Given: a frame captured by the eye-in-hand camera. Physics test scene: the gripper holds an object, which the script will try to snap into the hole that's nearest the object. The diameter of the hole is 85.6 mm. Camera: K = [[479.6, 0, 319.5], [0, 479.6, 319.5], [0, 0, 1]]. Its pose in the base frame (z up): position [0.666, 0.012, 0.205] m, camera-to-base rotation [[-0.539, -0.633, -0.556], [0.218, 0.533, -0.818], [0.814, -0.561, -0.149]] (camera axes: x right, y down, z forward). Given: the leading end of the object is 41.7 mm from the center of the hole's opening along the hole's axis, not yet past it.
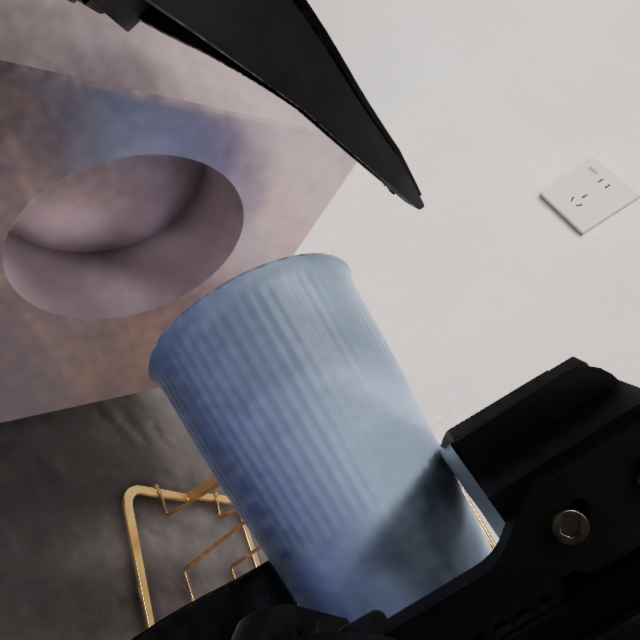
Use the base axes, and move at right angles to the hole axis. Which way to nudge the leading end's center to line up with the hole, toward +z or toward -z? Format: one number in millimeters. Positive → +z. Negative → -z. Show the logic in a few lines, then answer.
Move to the right ≈ -26.3 mm, along [-0.30, -0.20, 0.93]
Move away from the viewer ≈ -18.2 mm, along [-0.78, -0.51, -0.36]
z: -26.3 × 0.93 + -18.2 × -0.36 = -17.9 mm
=> -17.9
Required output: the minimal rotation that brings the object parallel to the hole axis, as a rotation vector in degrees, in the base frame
[-1, -1, -2]
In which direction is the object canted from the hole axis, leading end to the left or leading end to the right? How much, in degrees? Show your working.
Leading end at (256, 327)
50 mm back along its center line: (321, 441)
If it were straight, that would be at (318, 442)
The difference has a component of 4.3 px to the right
At about 2.89 px/mm, that's 4.3 / 2.89 = 1.5 mm
Its tail end leans asin(1.5 / 50) = 2° that way, so its leading end points to the left
=> Left, 2°
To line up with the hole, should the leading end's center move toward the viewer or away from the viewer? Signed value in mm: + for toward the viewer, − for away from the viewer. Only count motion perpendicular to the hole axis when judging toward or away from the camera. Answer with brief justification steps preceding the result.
Leading end at (256, 327), hole at (137, 248)
Gap along the axis ≈ 41.7 mm
Pushed straight in, it lands at (213, 247)
Its miss has a component of 28.7 px away from the viewer
Scale that way ≈ 1.58 px/mm
Offset = 28.7 / 1.58 = 18.2 mm
=> 18.2
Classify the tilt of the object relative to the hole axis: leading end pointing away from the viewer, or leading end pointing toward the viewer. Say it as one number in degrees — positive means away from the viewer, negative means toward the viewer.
-1
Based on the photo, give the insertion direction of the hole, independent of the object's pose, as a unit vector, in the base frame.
[0.55, -0.83, 0.00]
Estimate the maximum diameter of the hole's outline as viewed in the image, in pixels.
246 px
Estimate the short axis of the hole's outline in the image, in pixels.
155 px
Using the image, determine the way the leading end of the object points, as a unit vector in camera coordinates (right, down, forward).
[-0.51, -0.79, 0.35]
